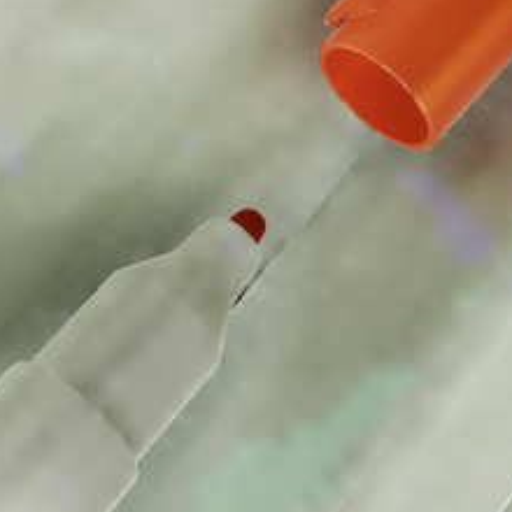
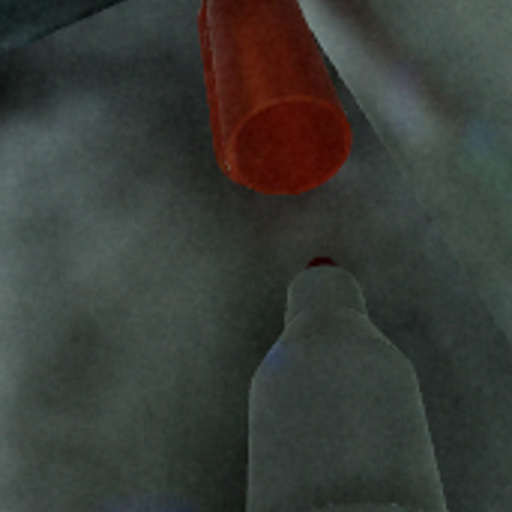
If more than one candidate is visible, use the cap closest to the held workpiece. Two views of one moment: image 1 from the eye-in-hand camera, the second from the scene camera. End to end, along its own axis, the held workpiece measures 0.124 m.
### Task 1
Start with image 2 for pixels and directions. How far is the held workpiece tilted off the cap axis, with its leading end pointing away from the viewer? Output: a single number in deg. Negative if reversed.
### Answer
9
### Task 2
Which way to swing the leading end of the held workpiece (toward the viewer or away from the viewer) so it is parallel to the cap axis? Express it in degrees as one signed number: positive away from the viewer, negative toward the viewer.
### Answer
-9
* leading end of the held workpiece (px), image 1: (257, 215)
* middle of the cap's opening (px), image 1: (375, 96)
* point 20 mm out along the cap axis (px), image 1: (252, 224)
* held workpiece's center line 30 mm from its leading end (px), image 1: (74, 421)
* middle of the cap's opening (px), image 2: (289, 148)
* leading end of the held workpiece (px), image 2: (321, 263)
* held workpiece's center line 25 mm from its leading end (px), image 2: (343, 495)
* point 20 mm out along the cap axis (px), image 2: (322, 270)
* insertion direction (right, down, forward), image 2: [-0.17, -0.64, 0.75]
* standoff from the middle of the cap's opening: 18.8 mm
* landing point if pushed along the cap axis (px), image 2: (290, 150)
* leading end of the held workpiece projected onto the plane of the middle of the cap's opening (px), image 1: (372, 95)
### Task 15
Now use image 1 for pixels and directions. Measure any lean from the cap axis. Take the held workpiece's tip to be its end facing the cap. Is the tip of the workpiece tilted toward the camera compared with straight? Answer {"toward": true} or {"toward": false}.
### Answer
{"toward": false}
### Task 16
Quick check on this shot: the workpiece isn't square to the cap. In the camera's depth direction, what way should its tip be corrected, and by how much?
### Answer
Toward the camera, 11°
